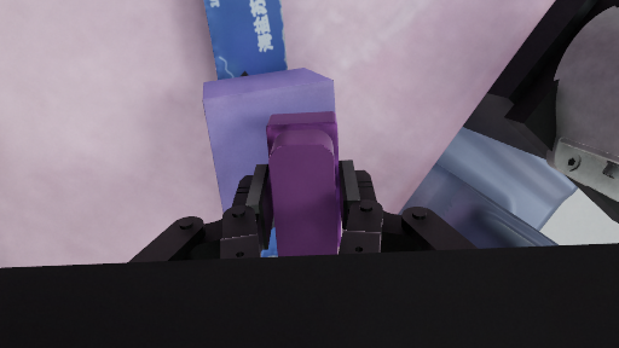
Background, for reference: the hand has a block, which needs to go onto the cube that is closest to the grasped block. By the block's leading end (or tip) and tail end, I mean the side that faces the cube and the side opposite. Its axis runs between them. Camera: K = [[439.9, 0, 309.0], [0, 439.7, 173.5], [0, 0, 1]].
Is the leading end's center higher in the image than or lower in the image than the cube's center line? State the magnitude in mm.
Lower, 4 mm
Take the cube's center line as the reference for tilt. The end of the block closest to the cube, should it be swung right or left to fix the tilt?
It should be swung left.
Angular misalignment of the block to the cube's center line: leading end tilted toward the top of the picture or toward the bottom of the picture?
Up
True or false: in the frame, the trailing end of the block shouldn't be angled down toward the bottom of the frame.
True
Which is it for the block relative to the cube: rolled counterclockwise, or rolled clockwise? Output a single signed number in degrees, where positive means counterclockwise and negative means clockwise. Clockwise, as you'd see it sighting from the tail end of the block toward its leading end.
-2.1
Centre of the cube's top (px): (278,152)
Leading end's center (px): (306,174)
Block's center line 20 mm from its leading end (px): (305,191)
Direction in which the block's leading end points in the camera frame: [0.02, -0.39, 0.92]
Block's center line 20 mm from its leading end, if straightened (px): (316,188)
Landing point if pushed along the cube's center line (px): (294,157)
